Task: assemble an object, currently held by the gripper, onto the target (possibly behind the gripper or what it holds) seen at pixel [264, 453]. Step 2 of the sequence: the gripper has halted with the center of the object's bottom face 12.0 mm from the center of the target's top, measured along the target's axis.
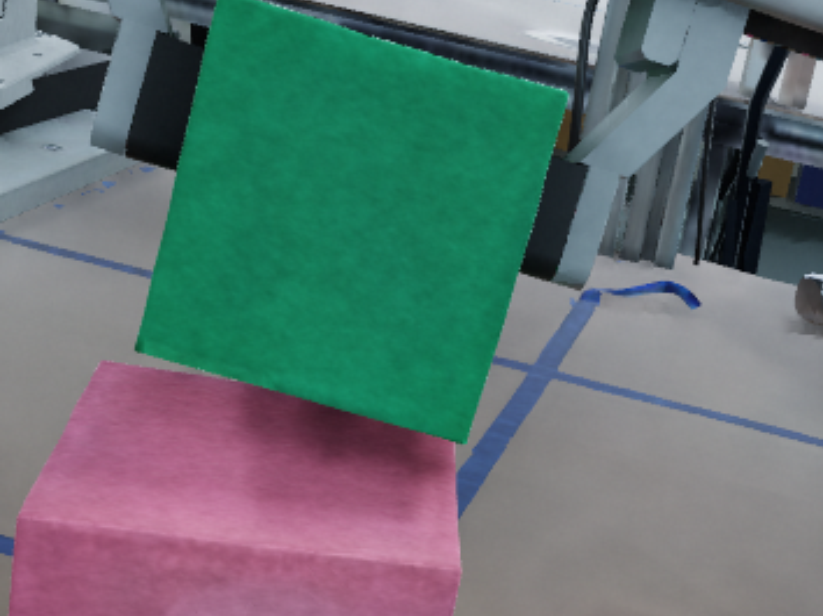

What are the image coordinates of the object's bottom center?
[307, 359]
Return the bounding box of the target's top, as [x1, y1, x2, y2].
[14, 356, 465, 571]
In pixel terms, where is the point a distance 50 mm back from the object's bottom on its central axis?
[406, 37]
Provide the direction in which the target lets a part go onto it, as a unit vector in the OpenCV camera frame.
[-0.20, 0.92, 0.33]
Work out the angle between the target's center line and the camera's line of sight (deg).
67°
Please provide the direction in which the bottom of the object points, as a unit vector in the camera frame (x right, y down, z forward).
[-0.32, 0.93, 0.18]
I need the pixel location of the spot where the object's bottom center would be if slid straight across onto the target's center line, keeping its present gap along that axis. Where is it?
[275, 378]
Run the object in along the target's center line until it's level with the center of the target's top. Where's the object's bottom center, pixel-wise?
[296, 431]
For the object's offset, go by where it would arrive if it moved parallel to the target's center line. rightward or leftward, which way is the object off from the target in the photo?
rightward
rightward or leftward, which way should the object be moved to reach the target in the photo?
leftward
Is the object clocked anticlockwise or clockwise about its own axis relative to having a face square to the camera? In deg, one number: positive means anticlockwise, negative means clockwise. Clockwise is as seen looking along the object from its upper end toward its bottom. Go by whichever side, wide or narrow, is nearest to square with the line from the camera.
+3
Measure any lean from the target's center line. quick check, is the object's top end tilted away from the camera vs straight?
yes
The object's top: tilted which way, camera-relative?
Away from the camera.
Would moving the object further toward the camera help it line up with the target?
Yes
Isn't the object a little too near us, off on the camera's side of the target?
No
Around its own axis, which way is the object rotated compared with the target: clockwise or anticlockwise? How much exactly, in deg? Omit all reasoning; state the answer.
anticlockwise, 1°
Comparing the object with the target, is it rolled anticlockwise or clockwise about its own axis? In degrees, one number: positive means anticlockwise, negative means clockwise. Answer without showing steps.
+1
